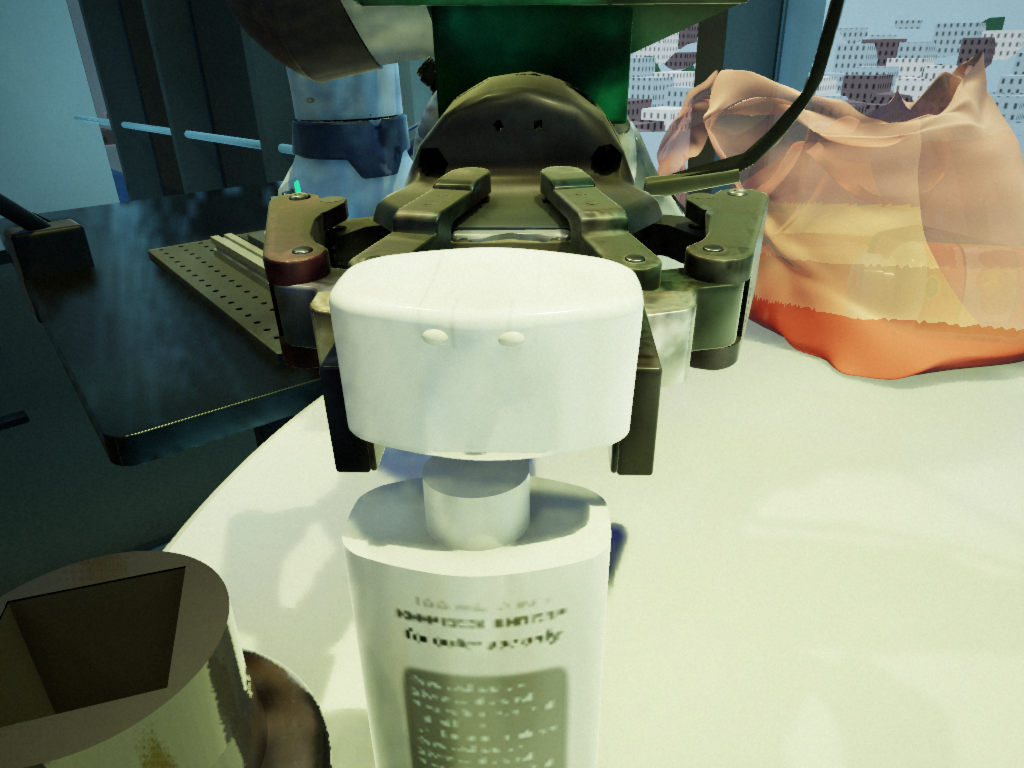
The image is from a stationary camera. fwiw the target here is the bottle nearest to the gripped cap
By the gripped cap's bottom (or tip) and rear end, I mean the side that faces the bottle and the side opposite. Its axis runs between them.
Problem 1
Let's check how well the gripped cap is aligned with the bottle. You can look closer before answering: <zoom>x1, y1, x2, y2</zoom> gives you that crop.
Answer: <zoom>270, 130, 760, 620</zoom>
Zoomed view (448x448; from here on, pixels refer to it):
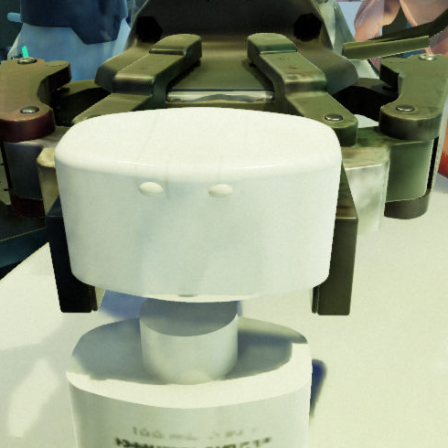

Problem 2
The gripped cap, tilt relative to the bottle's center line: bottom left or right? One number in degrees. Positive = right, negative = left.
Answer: 0

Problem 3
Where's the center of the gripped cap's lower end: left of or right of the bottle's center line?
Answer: Right

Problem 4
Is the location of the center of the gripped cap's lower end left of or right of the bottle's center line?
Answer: Right

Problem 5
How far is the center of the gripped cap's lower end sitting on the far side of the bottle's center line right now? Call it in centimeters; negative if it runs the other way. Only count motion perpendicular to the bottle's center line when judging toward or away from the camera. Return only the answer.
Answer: 0.35

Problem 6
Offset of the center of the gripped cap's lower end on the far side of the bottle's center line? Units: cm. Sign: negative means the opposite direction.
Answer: 0.35

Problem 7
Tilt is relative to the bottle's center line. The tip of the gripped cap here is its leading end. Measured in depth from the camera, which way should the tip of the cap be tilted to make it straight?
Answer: Toward the camera

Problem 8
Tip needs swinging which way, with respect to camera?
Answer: Toward the camera.

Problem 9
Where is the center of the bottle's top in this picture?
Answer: [188, 308]

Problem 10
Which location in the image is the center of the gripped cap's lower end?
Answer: [201, 255]

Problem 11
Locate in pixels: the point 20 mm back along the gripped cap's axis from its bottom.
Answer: [198, 152]

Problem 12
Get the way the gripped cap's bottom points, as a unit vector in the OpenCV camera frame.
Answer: [0.01, 0.88, 0.48]

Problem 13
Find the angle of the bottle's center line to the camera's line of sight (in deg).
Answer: 58 degrees

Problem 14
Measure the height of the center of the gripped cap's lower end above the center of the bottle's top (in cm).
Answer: 0.91 cm

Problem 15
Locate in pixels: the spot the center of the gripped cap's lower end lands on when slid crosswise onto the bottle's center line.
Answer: [186, 265]

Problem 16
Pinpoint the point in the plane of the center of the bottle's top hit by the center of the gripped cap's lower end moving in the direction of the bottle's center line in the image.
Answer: [202, 297]

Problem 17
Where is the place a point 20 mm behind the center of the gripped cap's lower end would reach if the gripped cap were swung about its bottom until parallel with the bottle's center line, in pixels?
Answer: [197, 150]
